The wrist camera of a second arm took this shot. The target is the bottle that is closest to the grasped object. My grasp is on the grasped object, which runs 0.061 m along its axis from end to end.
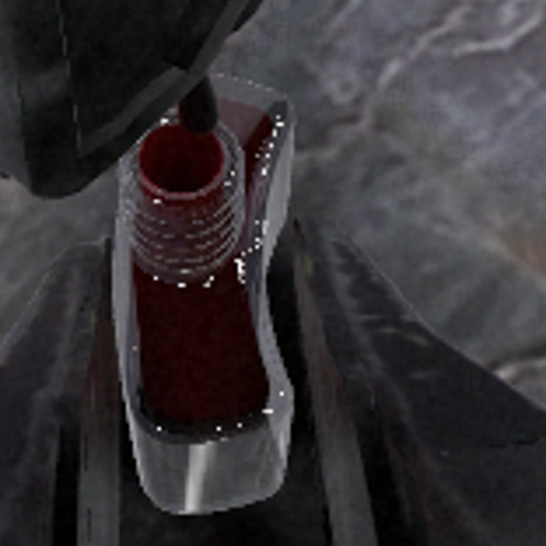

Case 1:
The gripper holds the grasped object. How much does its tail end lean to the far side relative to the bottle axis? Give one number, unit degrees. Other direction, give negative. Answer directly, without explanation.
-4.3
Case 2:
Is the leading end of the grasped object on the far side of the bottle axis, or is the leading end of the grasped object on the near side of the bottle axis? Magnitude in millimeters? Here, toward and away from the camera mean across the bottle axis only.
far side, 2.5 mm
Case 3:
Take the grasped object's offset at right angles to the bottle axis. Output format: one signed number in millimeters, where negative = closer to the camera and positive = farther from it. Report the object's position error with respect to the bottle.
2.5
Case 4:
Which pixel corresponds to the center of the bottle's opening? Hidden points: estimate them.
(180, 157)
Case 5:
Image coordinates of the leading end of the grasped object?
(200, 121)
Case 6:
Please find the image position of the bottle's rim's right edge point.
(220, 153)
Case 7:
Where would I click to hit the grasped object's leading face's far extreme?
(198, 102)
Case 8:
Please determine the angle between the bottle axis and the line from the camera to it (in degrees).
31.0 degrees
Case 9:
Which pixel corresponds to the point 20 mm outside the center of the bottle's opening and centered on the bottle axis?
(166, 27)
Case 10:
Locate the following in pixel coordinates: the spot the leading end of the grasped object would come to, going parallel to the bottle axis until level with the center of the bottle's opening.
(201, 132)
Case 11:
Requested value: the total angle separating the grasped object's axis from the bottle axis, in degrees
5.2 degrees
